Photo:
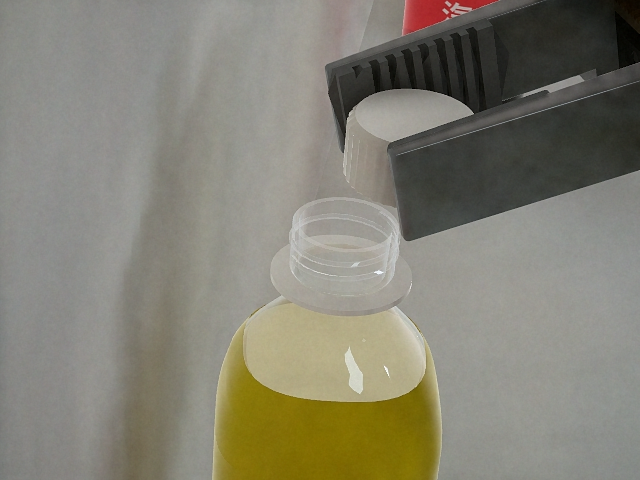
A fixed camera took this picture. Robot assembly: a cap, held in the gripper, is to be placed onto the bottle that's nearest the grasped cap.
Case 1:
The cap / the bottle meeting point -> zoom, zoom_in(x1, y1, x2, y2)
zoom_in(240, 50, 560, 370)
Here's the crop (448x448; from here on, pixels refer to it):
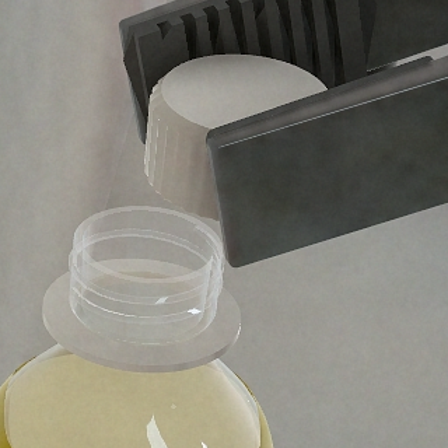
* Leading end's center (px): (237, 177)
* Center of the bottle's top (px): (148, 243)
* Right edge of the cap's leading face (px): (331, 185)
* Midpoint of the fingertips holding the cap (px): (179, 140)
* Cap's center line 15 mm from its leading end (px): (245, 95)
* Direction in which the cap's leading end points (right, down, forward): [-0.06, 0.85, 0.52]
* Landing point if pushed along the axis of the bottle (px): (225, 284)
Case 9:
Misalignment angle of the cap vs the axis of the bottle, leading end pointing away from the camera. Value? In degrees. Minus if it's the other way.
0
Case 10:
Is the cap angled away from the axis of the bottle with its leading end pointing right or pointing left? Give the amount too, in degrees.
0 deg
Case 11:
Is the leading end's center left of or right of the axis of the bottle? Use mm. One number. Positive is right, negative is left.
+14
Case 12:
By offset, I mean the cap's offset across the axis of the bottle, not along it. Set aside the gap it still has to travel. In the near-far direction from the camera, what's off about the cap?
It's too near the camera.
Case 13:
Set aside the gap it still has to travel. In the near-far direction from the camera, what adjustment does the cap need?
Move it farther from the camera.
